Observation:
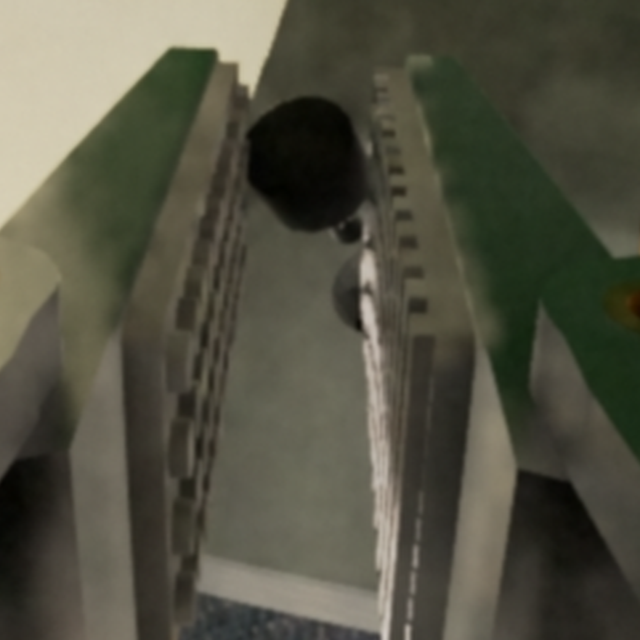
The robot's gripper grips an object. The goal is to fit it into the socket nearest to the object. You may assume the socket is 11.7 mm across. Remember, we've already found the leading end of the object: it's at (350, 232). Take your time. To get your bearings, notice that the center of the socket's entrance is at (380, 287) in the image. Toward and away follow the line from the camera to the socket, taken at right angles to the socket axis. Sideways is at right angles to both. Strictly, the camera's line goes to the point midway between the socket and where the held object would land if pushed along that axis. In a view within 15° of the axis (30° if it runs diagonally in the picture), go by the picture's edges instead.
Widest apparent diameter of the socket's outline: 103 px
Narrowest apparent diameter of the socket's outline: 86 px
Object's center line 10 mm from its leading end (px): (316, 178)
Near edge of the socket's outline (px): (403, 326)
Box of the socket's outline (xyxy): [331, 242, 431, 334]
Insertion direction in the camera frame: [0.30, 0.53, 0.79]
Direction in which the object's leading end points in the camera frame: [0.32, 0.54, 0.78]
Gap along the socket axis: 20 mm
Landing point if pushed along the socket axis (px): (400, 317)
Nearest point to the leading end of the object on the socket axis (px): (328, 199)
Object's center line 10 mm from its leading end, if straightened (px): (319, 179)

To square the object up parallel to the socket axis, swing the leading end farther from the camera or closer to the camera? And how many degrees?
1° farther

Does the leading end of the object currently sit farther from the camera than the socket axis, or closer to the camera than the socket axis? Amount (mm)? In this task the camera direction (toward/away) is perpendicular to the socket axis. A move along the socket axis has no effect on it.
5 mm closer
